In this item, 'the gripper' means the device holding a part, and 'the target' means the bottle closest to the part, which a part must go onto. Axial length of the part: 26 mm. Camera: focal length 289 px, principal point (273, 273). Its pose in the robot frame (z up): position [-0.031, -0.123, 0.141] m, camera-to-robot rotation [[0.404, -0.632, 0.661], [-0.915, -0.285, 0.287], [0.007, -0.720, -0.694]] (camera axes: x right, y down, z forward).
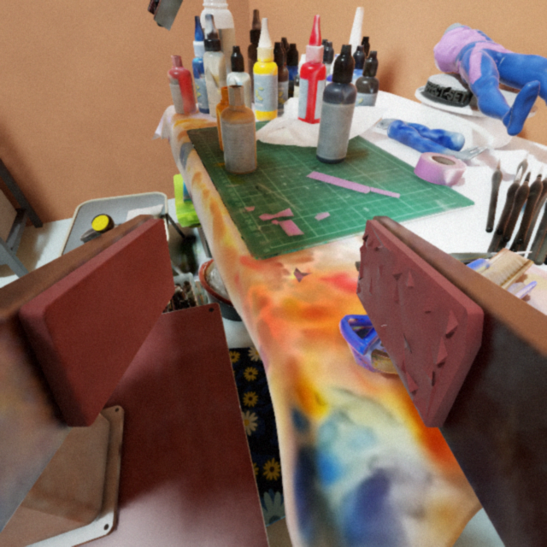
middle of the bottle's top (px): (176, 56)
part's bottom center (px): (164, 23)
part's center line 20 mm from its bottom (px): (159, 5)
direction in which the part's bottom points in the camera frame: [-0.02, 0.45, 0.89]
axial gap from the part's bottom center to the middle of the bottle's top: 36.1 mm
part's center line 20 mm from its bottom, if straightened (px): (160, 4)
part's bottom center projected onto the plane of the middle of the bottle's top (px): (170, 55)

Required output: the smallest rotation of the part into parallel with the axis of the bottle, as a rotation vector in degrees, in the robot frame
[-9, 17, 0]

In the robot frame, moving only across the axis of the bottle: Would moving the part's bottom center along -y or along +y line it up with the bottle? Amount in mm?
-y, 8.5 mm

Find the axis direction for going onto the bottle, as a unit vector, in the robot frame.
[0.00, 0.00, -1.00]

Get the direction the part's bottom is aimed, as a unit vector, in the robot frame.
[0.30, 0.15, -0.94]

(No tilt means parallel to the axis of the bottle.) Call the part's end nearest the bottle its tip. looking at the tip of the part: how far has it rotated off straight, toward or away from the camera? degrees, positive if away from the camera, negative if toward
+19°

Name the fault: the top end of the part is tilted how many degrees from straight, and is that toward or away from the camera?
19 degrees toward the camera
